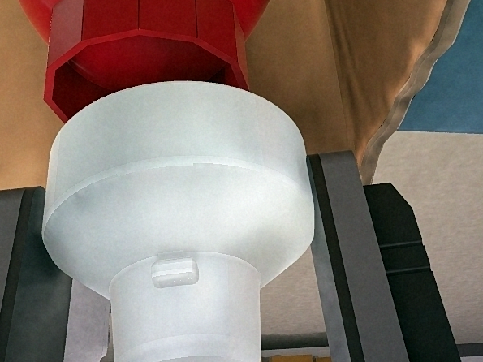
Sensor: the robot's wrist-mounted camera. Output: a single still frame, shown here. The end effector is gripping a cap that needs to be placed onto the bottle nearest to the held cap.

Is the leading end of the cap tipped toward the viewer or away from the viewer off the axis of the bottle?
away
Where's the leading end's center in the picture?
[180, 163]
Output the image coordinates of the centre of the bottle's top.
[148, 95]
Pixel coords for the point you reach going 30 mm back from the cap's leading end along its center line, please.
[188, 339]
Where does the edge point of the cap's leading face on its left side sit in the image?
[51, 167]
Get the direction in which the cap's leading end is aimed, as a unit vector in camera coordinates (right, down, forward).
[-0.11, -0.78, 0.61]
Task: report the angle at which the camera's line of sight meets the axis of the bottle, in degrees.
55°
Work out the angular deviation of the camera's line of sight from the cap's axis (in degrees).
54°
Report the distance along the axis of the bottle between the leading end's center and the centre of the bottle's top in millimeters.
14 mm
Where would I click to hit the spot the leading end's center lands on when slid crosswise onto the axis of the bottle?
[148, 165]
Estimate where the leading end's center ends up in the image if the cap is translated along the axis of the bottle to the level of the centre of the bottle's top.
[178, 94]
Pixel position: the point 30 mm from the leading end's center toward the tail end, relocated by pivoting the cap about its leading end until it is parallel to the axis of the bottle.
[186, 347]
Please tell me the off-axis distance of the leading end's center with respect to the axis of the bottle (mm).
5 mm
